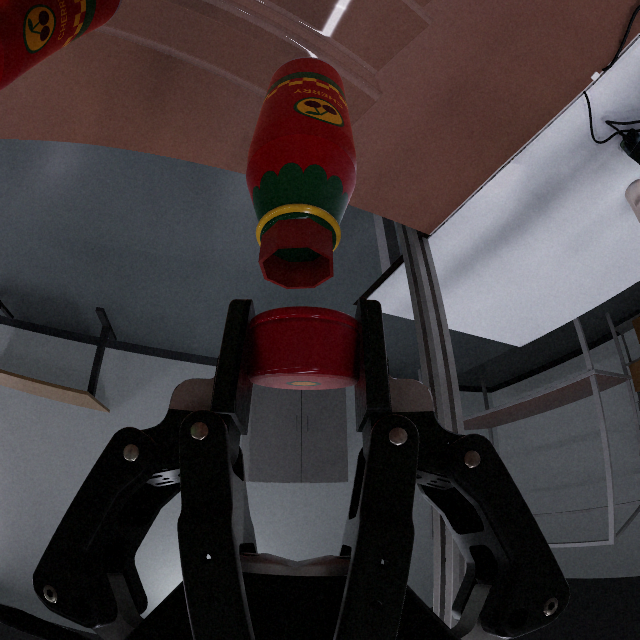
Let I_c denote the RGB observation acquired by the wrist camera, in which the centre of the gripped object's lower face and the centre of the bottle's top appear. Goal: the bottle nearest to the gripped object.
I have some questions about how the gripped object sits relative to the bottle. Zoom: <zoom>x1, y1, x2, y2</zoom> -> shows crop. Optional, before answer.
<zoom>170, 150, 460, 440</zoom>
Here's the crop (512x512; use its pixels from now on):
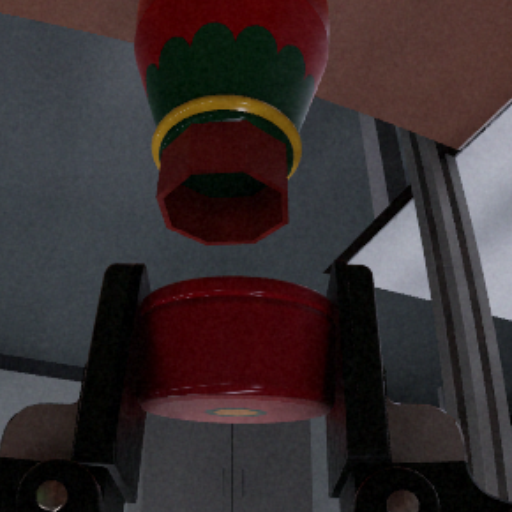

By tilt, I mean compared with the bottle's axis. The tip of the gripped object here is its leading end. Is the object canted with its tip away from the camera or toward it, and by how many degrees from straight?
Tip toward the camera, 8°

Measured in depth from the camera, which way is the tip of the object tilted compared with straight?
Toward the camera

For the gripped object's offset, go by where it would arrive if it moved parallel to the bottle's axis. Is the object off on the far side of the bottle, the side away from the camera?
No

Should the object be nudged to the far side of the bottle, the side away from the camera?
Yes
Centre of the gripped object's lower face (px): (237,310)
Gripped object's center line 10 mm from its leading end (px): (236,363)
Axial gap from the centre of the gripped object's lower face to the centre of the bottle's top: 28.7 mm
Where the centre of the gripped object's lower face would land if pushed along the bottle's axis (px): (239,186)
